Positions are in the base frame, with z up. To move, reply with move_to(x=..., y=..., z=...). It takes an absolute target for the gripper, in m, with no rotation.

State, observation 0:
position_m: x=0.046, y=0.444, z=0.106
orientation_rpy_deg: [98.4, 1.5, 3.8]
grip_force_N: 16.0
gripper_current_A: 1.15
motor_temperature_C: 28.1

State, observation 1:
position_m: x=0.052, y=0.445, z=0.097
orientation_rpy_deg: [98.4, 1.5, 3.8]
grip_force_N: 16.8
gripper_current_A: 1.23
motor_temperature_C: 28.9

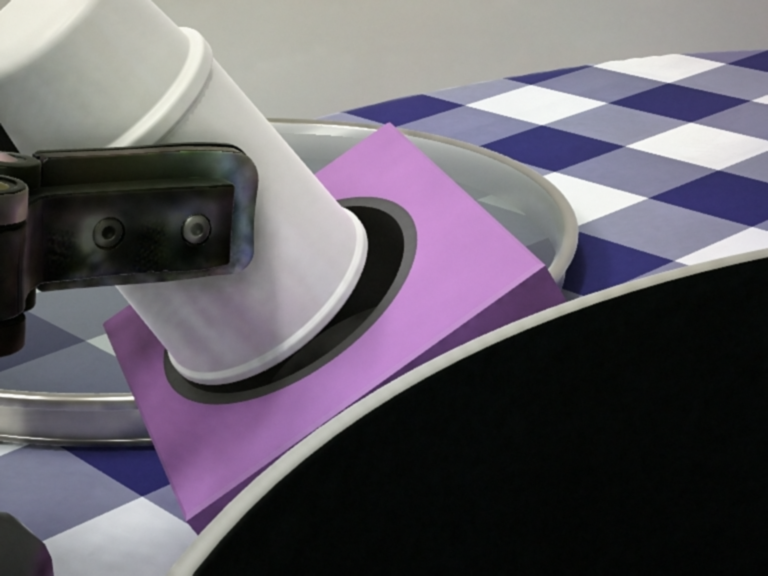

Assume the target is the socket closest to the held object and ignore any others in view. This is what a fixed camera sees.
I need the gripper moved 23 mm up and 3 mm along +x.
move_to(x=0.055, y=0.445, z=0.120)

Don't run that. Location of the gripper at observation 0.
x=0.046, y=0.444, z=0.106
